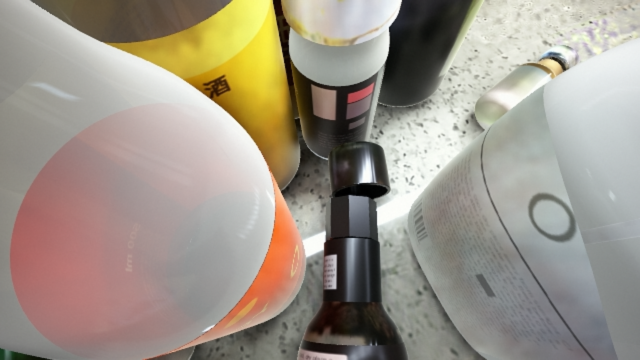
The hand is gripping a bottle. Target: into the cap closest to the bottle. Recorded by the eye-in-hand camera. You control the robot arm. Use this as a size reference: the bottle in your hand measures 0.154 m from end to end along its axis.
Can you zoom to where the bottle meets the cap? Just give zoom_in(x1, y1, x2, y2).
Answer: zoom_in(170, 60, 470, 360)
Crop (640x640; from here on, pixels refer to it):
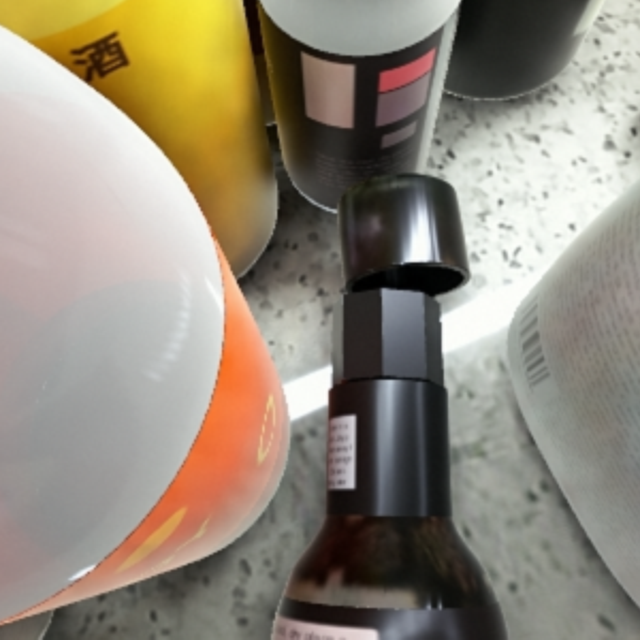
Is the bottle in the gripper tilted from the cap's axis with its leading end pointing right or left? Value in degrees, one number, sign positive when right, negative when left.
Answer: +5
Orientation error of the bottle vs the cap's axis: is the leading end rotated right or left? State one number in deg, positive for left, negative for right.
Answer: -5
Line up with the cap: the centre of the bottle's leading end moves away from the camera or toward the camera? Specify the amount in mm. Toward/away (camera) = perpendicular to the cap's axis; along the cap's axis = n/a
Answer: toward, 1.6 mm
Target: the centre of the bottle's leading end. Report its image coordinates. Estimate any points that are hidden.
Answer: (385, 305)
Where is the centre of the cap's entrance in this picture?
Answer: (407, 284)
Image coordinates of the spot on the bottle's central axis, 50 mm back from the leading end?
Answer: (389, 507)
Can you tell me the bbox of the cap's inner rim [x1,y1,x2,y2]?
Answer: [350, 265, 463, 299]
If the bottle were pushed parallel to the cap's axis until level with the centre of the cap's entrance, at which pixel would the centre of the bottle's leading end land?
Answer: (383, 288)
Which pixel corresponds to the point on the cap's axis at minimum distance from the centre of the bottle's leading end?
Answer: (409, 301)
